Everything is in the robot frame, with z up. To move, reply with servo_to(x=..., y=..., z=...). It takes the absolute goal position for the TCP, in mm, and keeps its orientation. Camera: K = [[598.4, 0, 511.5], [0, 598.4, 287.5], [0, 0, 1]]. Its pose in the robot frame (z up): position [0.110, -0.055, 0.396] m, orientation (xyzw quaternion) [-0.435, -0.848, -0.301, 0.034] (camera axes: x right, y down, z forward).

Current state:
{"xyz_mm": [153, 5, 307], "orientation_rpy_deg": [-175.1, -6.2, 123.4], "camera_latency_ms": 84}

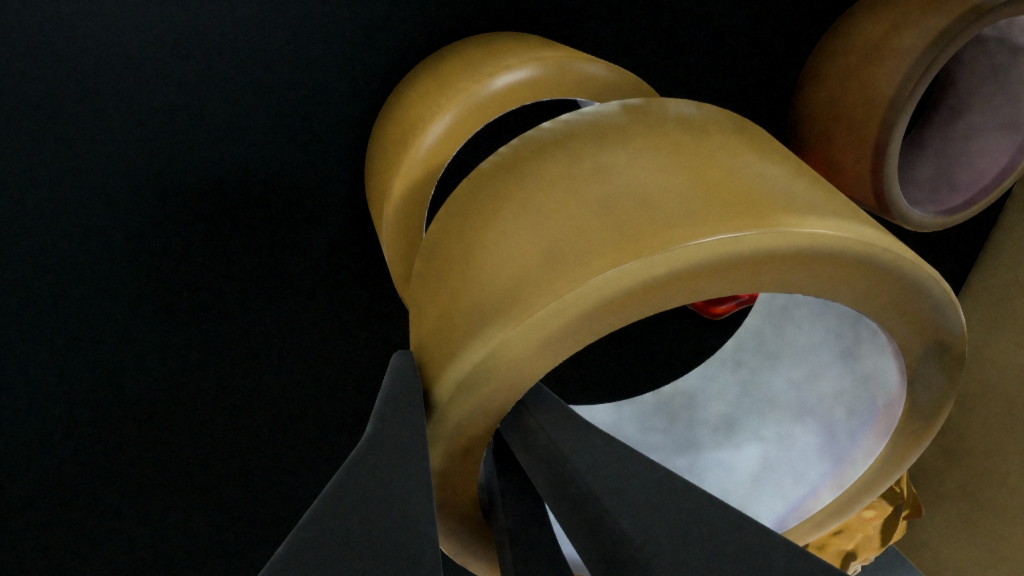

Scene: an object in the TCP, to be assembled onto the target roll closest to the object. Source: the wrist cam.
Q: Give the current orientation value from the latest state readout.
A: [-175.1, -6.2, 123.4]

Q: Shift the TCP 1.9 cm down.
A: servo_to(x=153, y=5, z=288)

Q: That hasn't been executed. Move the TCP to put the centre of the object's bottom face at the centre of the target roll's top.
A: servo_to(x=153, y=5, z=266)
